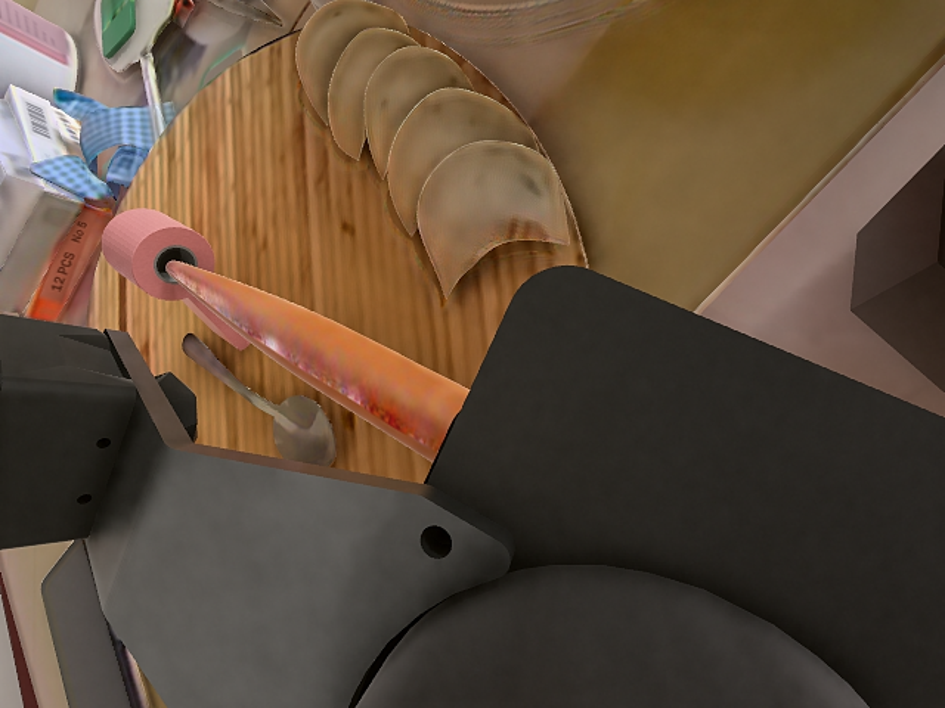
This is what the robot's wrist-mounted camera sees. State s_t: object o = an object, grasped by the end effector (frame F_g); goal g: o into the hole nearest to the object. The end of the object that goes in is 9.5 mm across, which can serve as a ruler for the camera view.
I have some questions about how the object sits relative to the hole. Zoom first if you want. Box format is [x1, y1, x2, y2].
[90, 190, 240, 340]
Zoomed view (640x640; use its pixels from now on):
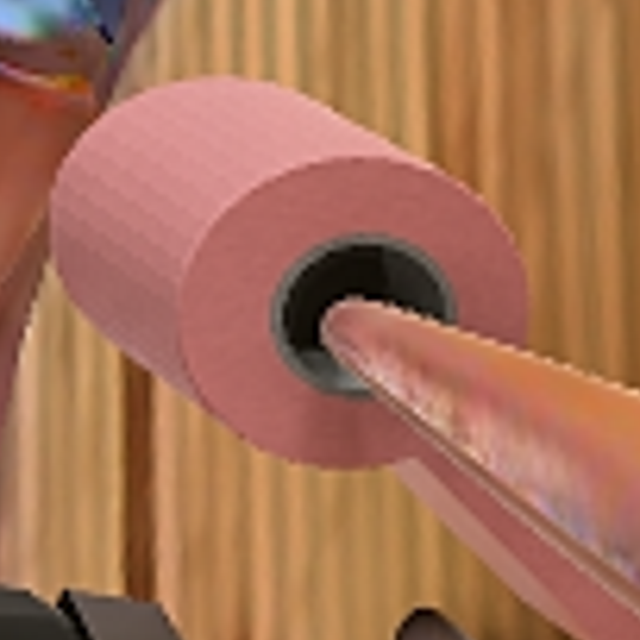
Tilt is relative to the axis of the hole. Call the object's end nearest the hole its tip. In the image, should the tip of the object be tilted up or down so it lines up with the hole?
down
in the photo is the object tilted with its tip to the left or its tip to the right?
left
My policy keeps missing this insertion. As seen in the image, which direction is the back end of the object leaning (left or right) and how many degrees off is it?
Right, 6 degrees
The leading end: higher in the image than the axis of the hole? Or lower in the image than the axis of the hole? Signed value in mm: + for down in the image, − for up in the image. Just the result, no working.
-2
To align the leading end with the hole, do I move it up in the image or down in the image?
down
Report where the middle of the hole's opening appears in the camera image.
(366, 317)
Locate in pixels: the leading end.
(340, 321)
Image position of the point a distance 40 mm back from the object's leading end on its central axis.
(617, 480)
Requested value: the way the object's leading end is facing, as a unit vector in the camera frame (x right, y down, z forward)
[-0.85, -0.43, 0.30]
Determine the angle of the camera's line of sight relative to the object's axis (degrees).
38°
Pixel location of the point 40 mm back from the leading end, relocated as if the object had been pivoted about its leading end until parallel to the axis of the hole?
(560, 464)
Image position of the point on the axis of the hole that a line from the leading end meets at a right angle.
(382, 327)
